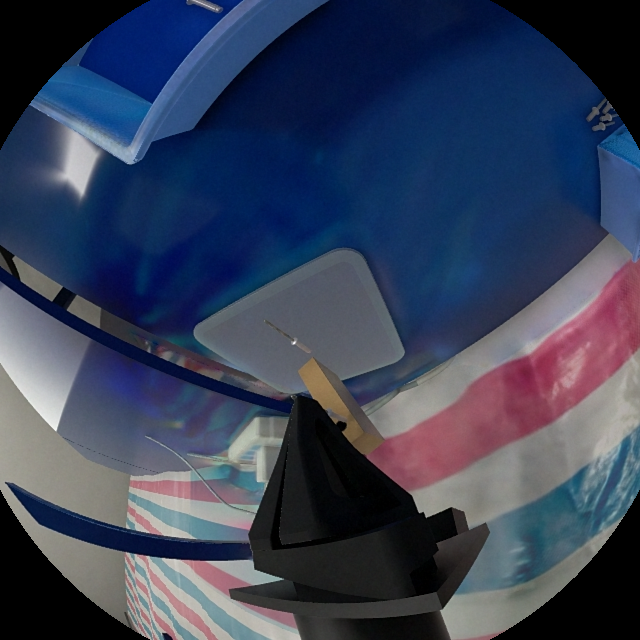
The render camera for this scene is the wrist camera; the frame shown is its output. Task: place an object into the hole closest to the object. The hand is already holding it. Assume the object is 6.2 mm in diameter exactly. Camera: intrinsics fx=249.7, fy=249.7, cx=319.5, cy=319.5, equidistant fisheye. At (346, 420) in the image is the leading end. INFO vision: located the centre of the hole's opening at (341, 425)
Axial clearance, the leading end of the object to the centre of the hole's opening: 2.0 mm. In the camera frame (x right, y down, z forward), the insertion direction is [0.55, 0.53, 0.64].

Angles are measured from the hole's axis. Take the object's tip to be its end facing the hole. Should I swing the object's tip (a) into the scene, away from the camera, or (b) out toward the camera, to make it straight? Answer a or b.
a
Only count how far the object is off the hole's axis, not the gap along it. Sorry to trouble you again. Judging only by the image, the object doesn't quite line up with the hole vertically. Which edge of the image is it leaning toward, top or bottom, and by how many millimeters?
Top, 4.5 mm
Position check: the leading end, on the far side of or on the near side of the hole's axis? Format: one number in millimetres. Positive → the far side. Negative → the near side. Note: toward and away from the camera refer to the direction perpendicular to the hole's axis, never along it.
-3.3
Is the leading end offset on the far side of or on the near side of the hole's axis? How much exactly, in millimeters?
3.3 mm to the near side
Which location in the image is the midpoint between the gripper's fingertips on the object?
(304, 401)
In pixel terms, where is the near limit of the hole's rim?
(345, 427)
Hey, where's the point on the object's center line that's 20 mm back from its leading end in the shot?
(325, 411)
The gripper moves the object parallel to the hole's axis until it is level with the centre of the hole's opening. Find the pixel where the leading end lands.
(347, 421)
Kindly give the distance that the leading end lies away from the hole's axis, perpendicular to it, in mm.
5.6
